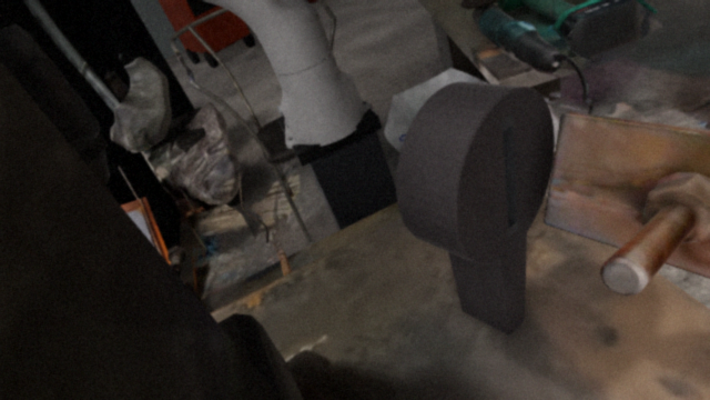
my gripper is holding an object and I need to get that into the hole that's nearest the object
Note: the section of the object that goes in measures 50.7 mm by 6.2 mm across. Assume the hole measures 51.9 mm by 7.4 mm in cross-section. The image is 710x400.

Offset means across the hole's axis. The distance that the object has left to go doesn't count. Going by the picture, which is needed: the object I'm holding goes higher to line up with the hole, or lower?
lower
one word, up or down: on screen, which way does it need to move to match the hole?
down
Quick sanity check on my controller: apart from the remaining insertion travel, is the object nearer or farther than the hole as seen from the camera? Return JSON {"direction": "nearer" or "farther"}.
{"direction": "farther"}
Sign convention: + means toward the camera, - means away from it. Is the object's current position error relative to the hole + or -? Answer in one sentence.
The error is -.
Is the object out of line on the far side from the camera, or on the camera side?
On the far side from the camera, 2 mm.
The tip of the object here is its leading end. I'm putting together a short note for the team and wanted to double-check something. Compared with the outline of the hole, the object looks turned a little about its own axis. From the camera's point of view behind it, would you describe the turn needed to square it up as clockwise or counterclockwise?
Counterclockwise
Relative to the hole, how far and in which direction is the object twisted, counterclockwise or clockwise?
It's twisted 13.4° clockwise.
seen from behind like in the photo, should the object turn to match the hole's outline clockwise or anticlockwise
anticlockwise
